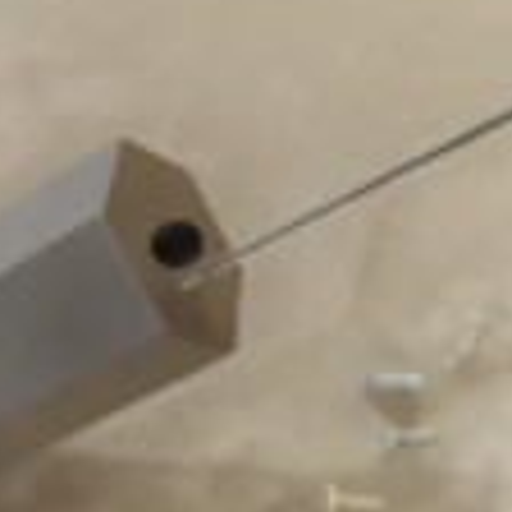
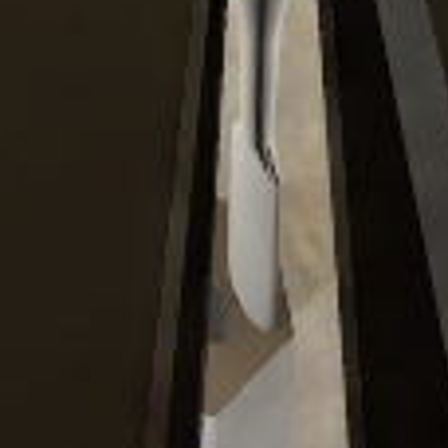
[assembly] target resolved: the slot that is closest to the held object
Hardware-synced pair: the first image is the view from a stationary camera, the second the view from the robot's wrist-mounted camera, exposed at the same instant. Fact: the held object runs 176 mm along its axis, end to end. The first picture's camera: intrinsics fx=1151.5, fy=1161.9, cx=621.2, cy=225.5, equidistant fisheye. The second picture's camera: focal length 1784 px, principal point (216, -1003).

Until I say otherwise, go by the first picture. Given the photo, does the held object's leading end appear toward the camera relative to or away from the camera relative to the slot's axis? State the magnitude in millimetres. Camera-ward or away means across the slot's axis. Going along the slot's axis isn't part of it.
toward, 4 mm
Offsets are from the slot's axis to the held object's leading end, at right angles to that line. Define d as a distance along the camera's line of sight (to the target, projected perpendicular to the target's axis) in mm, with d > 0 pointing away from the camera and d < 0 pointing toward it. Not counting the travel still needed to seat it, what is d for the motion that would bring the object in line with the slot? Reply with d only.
4
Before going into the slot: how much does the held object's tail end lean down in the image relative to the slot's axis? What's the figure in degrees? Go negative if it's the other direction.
0
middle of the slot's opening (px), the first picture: (178, 243)
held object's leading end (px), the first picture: (176, 287)
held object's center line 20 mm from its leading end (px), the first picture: (405, 167)
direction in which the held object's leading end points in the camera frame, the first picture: [-0.90, 0.42, 0.14]
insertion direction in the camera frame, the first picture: [-0.90, 0.43, 0.13]
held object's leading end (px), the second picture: (250, 315)
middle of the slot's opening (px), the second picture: (194, 294)
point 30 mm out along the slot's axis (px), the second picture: (190, 123)
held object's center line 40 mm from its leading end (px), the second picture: (258, 80)
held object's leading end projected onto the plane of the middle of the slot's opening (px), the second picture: (250, 317)
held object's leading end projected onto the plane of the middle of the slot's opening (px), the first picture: (171, 289)
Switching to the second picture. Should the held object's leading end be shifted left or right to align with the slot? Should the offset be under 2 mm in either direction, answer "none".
left
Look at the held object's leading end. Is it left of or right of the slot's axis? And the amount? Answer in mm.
right, 5 mm
